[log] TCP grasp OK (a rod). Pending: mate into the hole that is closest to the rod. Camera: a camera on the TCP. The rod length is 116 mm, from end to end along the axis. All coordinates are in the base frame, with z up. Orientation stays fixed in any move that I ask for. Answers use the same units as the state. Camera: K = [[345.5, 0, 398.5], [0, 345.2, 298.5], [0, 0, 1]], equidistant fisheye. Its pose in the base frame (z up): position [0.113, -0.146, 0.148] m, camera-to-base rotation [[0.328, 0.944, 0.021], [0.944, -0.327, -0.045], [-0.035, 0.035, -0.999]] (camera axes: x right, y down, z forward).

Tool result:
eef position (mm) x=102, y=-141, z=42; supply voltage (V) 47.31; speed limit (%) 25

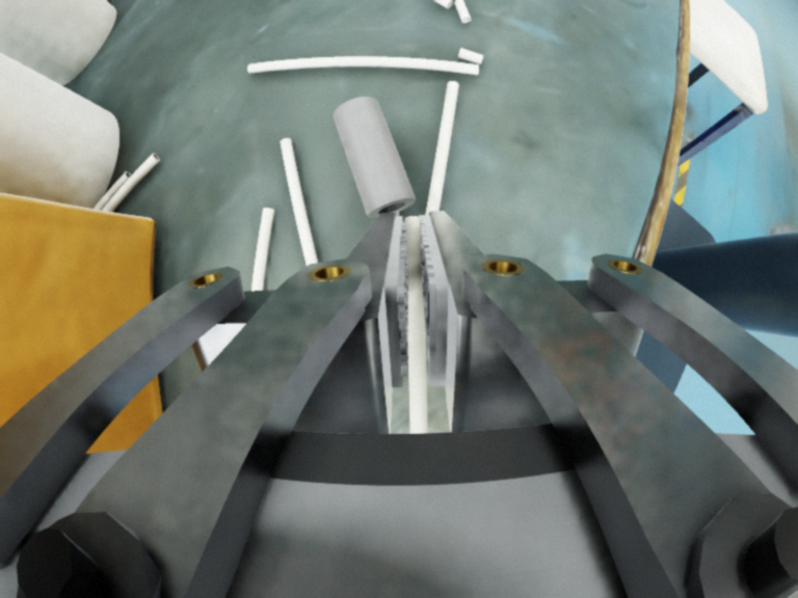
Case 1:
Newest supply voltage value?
47.31 V
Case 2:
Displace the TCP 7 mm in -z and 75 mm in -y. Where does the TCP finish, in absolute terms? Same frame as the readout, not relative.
x=102, y=-216, z=35
